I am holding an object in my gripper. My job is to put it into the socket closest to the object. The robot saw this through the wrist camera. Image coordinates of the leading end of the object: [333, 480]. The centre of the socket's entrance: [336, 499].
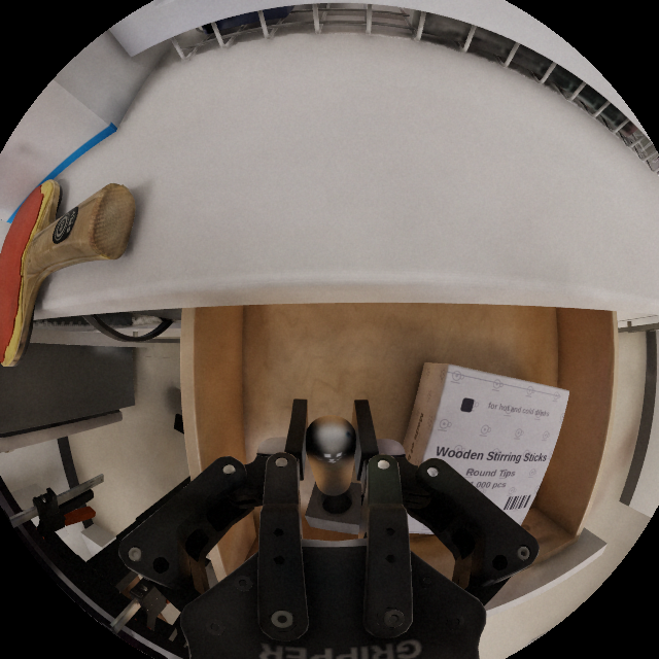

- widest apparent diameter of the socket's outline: 32 px
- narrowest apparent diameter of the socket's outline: 27 px
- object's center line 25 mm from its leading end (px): [332, 471]
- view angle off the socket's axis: 22 degrees
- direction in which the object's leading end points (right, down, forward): [0.03, 0.74, 0.67]
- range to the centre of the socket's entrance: 23.1 cm
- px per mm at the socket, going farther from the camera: 1.0
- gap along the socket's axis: 31.7 mm
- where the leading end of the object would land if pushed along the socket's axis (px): [335, 495]

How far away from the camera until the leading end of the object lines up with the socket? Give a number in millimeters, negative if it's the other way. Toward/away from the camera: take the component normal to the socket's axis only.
-4.1

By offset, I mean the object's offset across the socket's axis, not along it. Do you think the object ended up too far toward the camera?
No

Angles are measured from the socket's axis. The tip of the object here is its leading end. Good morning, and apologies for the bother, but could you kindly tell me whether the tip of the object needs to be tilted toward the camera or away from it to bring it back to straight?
Toward

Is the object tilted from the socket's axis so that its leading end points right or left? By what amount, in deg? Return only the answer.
1 degree left
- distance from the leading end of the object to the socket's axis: 4.1 mm
